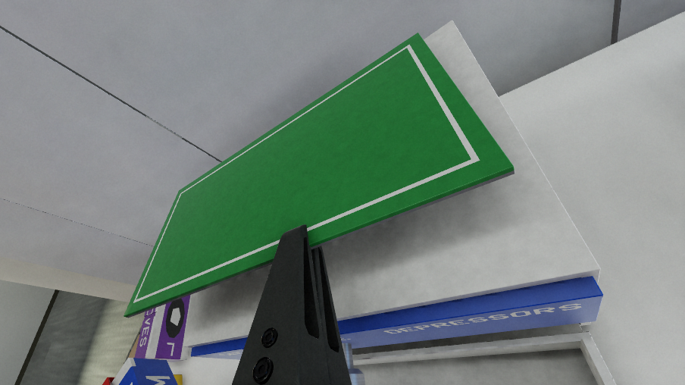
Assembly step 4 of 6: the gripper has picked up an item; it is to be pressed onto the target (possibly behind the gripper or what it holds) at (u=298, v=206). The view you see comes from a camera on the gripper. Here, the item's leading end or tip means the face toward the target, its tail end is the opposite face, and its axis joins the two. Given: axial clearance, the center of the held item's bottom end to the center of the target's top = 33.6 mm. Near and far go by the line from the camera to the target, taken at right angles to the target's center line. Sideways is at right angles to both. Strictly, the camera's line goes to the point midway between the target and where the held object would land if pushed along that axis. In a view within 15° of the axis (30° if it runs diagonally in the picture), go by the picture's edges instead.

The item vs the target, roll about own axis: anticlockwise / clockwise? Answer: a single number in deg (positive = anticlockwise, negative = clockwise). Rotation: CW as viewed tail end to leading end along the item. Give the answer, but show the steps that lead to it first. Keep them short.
Across its leading end, its midline runs from x=159, y=244 to x=453, y=85
Matched to the target, that would run from x=162, y=238 to x=457, y=92
So it's rolled about 3° anticlockwise
=> 3
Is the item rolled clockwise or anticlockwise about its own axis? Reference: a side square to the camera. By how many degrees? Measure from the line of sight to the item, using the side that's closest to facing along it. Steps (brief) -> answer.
Across its leading end, its midline runs from x=159, y=244 to x=453, y=85
Square to the camera, that would run from x=142, y=319 to x=384, y=57
So it's rolled about 36° clockwise
=> 36° clockwise
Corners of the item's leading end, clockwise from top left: x=182, y=192, x=420, y=38, x=515, y=174, x=128, y=318
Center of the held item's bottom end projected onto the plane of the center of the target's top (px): x=297, y=208
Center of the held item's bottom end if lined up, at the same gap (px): x=265, y=185
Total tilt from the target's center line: 11°
